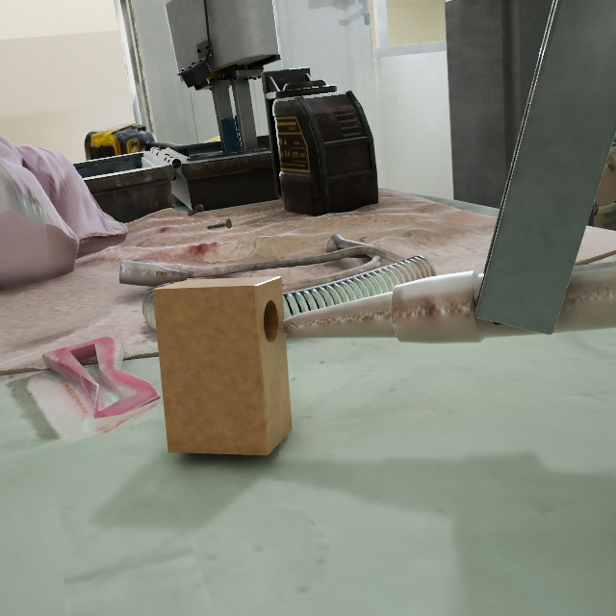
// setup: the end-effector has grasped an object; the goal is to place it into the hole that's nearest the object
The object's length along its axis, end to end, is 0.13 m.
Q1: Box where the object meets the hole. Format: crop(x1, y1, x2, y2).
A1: crop(190, 230, 420, 460)
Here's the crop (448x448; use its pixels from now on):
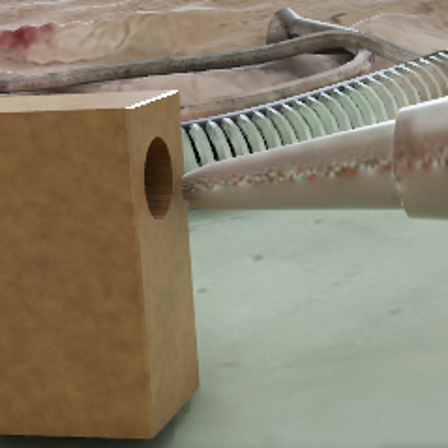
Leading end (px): (186, 189)
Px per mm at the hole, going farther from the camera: 2.1
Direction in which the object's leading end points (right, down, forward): [-0.94, 0.12, 0.32]
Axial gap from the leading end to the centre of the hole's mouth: 1 mm
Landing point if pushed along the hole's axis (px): (177, 189)
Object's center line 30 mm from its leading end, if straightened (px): (376, 185)

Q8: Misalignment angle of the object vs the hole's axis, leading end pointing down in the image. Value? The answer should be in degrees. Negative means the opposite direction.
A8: +5

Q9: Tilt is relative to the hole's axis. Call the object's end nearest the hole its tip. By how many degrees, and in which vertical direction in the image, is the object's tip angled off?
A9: 5° down

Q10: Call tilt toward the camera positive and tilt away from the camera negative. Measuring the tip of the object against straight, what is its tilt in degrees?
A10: -4°

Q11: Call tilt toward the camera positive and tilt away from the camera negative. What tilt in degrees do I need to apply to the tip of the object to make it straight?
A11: +4°

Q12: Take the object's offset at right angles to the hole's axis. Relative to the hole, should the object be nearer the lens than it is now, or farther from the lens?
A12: Nearer
